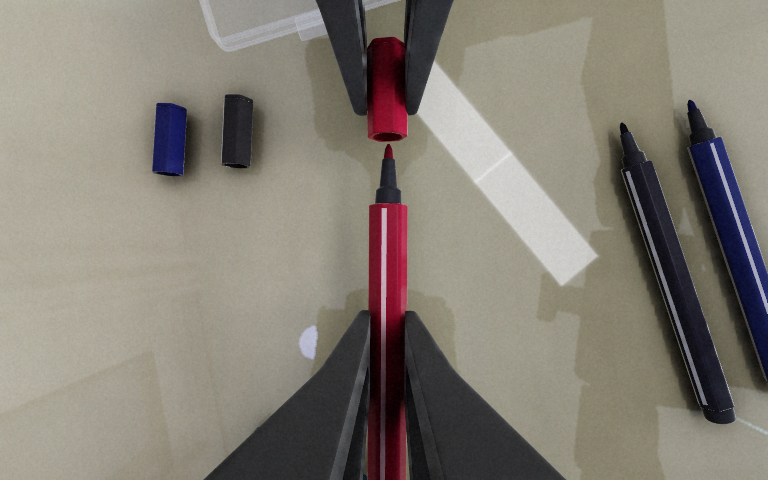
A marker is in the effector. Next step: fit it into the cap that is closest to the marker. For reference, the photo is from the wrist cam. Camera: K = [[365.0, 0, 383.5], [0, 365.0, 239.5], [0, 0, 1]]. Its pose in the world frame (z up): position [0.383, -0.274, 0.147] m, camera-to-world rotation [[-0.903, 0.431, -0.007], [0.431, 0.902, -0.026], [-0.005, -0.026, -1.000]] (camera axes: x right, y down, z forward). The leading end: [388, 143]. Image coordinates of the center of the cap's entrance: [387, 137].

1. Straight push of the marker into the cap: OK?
Yes. It's lined up and straight, so guide it straight in.

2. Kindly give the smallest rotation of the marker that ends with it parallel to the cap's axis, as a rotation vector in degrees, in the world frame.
[0, 0, 1]

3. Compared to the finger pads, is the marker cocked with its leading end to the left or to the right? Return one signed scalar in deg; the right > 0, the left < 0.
-0.2

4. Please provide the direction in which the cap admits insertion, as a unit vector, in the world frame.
[-0.42, -0.91, 0.03]

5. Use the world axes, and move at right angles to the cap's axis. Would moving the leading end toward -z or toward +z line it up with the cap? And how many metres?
0.0004 m -z

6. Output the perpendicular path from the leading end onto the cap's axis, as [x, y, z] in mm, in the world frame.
[0.3, -0.1, -0.4]
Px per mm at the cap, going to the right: 3.5
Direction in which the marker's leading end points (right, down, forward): [0.01, -1.00, 0.01]
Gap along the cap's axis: 0.0020 m
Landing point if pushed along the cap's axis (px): [388, 136]
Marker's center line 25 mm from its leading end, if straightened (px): [389, 231]
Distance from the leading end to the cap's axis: 0.0005 m
